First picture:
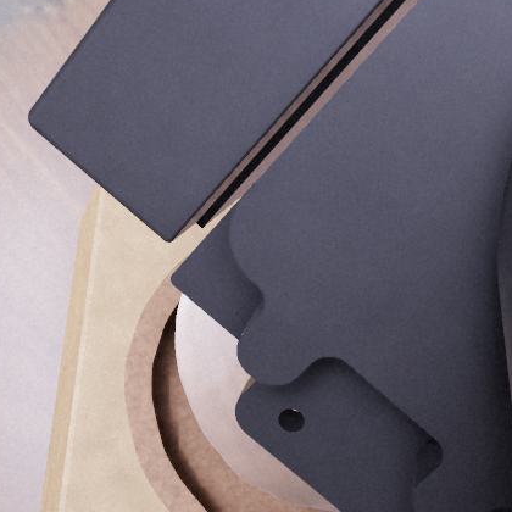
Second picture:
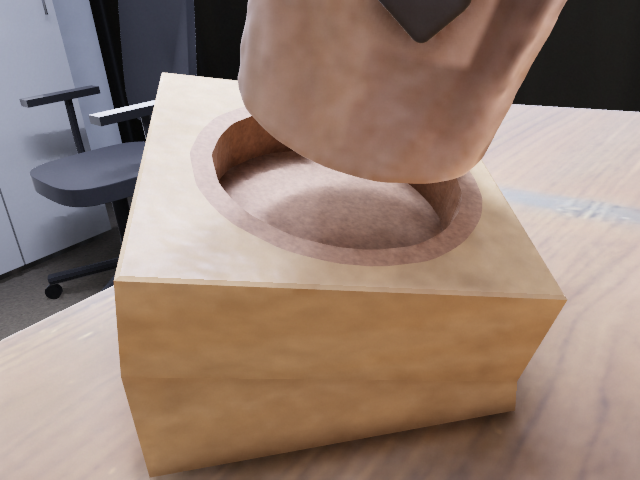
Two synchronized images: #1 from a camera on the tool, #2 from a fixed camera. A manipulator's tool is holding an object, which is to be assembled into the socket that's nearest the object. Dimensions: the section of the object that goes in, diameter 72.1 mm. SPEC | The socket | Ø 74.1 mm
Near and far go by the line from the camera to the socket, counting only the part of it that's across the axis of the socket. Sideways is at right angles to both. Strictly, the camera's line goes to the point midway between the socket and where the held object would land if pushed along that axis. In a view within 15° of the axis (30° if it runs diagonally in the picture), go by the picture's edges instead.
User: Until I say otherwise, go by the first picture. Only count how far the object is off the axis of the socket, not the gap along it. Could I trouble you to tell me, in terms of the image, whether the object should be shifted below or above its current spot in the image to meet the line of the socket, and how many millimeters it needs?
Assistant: Below, 4.8 mm

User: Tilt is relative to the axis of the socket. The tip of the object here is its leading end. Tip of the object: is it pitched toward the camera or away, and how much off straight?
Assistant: Toward, 6°

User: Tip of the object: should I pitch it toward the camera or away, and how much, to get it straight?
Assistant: Away, 6°
